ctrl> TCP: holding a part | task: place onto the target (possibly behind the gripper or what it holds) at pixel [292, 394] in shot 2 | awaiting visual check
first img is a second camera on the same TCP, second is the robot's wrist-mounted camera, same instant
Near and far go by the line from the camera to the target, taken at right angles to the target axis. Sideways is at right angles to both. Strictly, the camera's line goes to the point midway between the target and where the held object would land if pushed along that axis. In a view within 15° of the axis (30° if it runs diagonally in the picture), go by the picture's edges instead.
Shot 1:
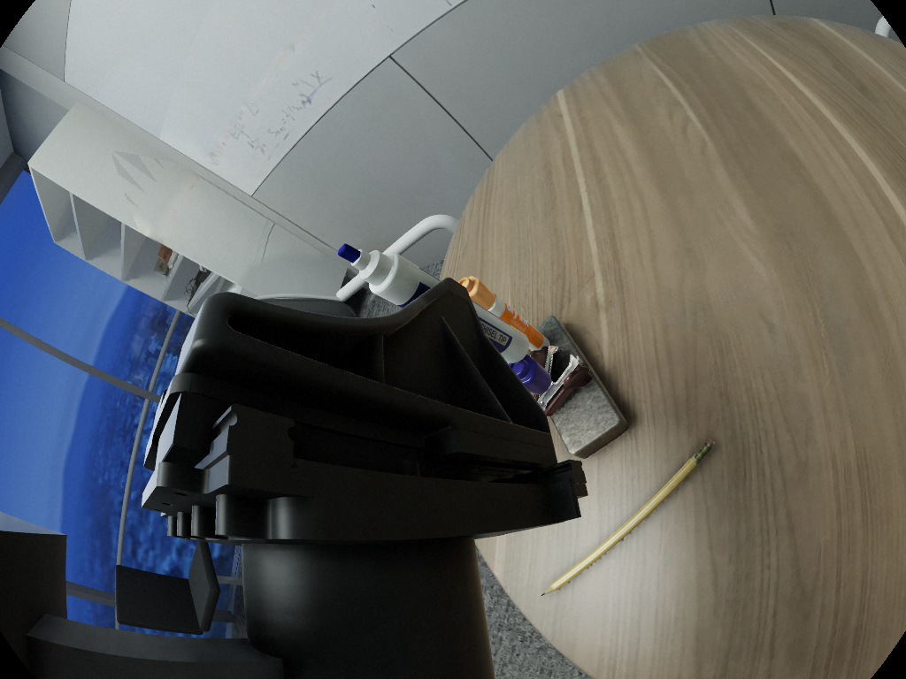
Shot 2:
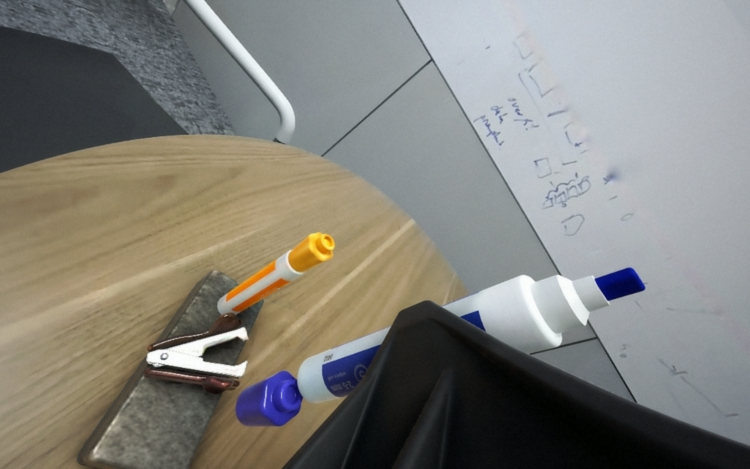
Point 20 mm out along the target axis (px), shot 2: (326, 384)
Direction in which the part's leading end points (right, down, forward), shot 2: [-0.71, 0.45, 0.54]
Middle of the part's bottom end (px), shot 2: (315, 379)
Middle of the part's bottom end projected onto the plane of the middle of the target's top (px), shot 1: (518, 350)

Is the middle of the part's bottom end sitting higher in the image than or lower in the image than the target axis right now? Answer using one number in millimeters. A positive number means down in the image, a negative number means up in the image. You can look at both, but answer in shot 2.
-3.0
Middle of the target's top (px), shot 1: (515, 366)
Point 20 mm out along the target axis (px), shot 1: (495, 353)
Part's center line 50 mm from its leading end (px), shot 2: (408, 349)
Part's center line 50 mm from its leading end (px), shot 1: (454, 312)

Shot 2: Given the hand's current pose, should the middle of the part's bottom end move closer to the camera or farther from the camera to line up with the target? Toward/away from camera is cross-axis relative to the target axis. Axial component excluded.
Closer
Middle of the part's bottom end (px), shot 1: (515, 347)
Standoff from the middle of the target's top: 3.6 mm
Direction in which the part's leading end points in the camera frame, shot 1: [0.66, 0.33, 0.67]

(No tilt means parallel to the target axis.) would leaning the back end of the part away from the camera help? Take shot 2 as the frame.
yes

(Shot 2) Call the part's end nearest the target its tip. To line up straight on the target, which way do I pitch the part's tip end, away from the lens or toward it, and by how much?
Toward the lens, 4°
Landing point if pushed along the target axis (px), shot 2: (309, 380)
